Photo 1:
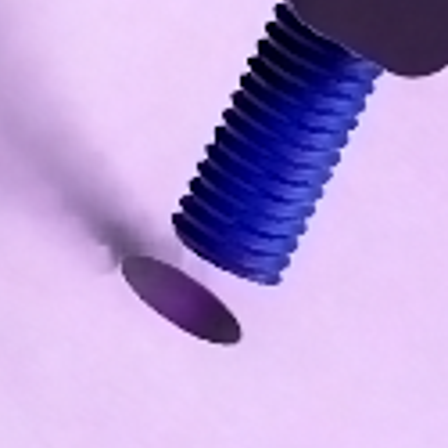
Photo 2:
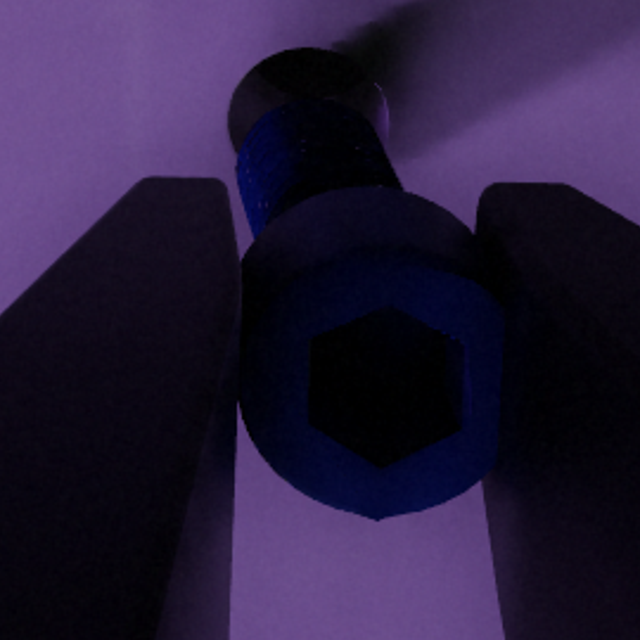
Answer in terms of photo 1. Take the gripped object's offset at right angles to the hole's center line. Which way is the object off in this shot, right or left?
It's off to the right.
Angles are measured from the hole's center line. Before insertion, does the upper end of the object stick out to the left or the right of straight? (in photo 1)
left
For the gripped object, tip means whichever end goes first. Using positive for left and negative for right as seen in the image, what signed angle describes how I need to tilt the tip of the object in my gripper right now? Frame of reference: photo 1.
7°
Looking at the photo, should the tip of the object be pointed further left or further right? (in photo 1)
It should be pointed further left.
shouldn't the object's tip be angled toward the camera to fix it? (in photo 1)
no
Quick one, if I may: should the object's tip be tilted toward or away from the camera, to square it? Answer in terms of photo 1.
Away
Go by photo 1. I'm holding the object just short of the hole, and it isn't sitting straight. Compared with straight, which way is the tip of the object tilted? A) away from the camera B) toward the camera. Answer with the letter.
B
